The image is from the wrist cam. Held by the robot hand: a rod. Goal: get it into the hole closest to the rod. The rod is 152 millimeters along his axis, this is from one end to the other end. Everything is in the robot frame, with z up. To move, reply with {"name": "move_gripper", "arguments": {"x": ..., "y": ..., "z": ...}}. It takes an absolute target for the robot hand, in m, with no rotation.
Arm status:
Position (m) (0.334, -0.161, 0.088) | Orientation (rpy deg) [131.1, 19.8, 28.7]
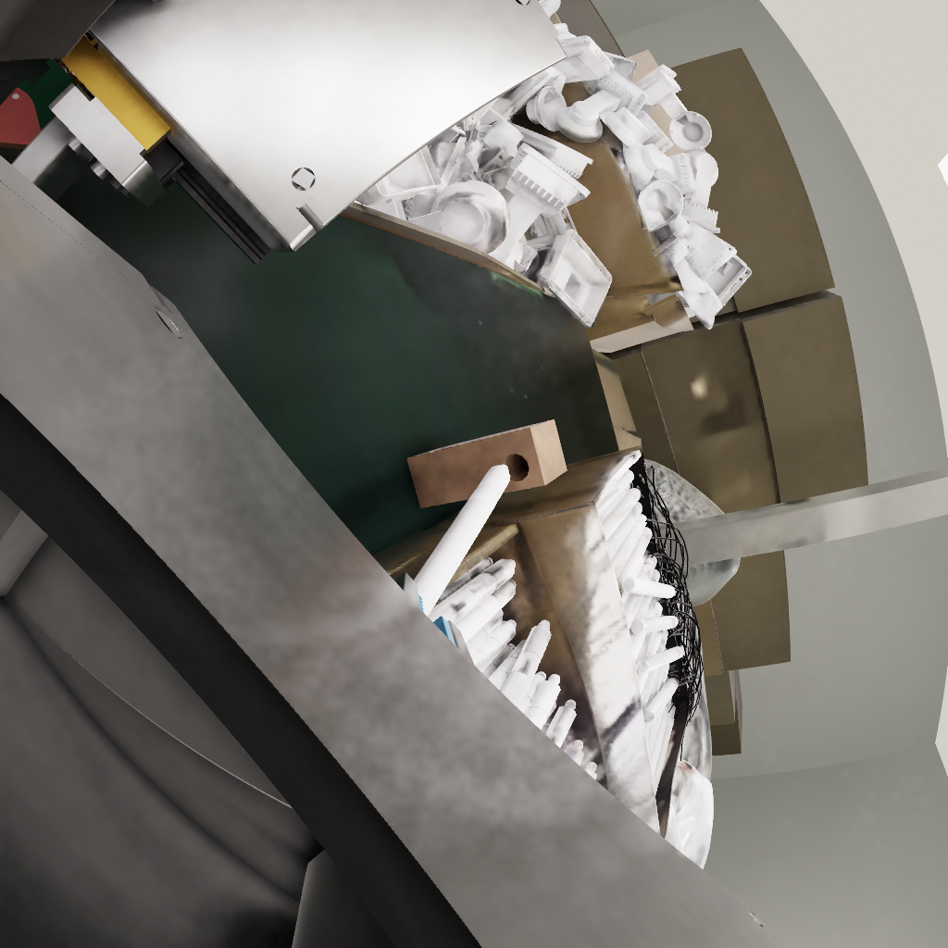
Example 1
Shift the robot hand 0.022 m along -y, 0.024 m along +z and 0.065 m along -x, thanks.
{"name": "move_gripper", "arguments": {"x": 0.269, "y": -0.183, "z": 0.112}}
